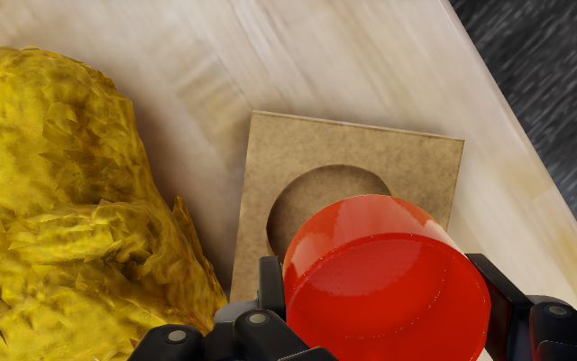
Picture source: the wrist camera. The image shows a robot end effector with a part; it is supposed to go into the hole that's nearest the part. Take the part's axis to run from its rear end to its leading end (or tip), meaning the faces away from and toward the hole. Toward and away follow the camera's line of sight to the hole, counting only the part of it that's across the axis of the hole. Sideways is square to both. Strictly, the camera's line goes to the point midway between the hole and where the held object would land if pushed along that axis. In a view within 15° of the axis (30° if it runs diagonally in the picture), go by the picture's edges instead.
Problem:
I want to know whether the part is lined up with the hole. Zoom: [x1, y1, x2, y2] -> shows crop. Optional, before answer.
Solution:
[190, 31, 520, 361]
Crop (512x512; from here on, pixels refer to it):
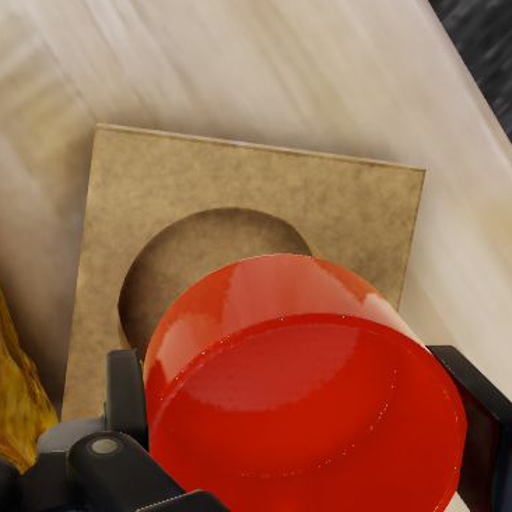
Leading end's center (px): (273, 371)
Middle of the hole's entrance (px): (228, 317)
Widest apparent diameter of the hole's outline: 223 px
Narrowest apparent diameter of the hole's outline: 212 px
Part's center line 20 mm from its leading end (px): (290, 421)
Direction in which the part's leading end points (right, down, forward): [-0.03, -0.35, 0.94]
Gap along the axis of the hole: 36.5 mm
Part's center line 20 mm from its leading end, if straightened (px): (292, 406)
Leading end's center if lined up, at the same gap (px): (250, 363)
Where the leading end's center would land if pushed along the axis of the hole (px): (247, 323)
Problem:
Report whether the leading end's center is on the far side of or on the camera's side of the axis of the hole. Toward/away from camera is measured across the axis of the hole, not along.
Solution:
Far side
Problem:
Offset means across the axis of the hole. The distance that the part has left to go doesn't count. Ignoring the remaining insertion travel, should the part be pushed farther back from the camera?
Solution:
No.
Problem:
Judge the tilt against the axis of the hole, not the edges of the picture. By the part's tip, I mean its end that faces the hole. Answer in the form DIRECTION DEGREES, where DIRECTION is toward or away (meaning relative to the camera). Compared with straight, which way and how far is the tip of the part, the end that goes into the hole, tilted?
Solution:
toward 8
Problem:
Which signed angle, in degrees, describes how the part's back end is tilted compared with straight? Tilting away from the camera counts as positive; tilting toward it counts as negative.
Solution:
+8°
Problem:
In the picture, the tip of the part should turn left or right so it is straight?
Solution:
left
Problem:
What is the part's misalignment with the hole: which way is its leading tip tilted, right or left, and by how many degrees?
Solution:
Right, 5 degrees
